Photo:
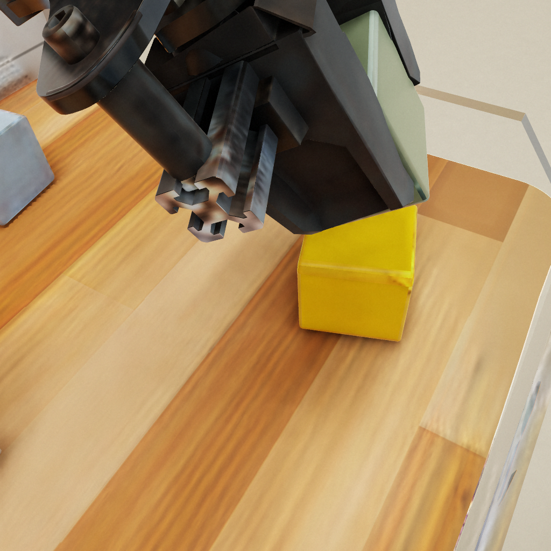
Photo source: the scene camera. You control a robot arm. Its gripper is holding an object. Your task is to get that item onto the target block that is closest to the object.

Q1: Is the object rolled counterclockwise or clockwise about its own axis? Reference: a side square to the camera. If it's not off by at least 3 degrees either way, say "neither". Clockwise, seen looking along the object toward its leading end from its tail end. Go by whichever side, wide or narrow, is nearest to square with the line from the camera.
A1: Clockwise

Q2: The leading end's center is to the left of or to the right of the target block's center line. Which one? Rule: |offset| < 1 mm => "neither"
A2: neither

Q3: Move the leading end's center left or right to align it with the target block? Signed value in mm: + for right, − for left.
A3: -1

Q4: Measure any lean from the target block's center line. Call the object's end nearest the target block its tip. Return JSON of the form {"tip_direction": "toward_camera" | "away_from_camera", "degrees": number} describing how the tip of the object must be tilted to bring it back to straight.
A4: {"tip_direction": "toward_camera", "degrees": 8.3}

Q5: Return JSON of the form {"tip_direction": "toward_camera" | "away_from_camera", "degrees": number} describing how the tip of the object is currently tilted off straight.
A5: {"tip_direction": "away_from_camera", "degrees": 8.3}

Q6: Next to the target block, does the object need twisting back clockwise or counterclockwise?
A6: clockwise

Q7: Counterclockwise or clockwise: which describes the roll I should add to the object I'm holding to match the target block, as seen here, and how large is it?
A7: Clockwise, 2.7°.
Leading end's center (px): (368, 172)
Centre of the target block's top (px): (360, 232)
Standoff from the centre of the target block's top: 20 mm
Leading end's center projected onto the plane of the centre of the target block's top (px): (362, 231)
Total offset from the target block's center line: 1 mm
